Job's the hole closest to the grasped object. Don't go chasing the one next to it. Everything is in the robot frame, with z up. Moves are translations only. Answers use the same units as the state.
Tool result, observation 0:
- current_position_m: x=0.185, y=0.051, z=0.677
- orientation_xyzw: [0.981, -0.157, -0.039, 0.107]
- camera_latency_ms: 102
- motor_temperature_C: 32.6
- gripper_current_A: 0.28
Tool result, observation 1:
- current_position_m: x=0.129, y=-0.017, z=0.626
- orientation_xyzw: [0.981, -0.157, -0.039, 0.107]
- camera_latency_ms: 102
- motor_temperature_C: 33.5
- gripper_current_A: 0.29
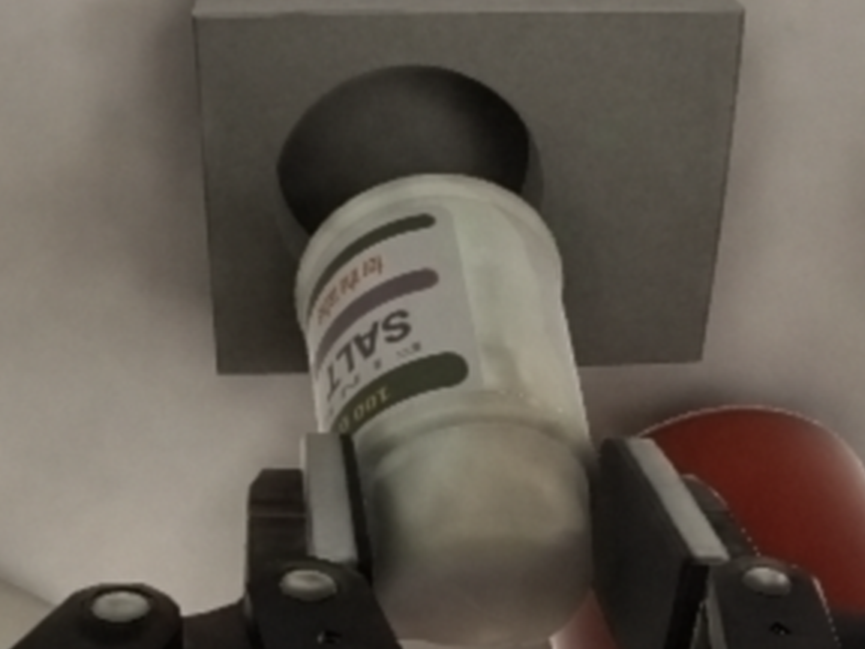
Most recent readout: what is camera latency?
102 ms
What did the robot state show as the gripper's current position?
x=0.129, y=-0.017, z=0.626
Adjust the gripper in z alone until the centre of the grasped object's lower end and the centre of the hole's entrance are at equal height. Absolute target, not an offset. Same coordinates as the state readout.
x=0.129, y=-0.017, z=0.620
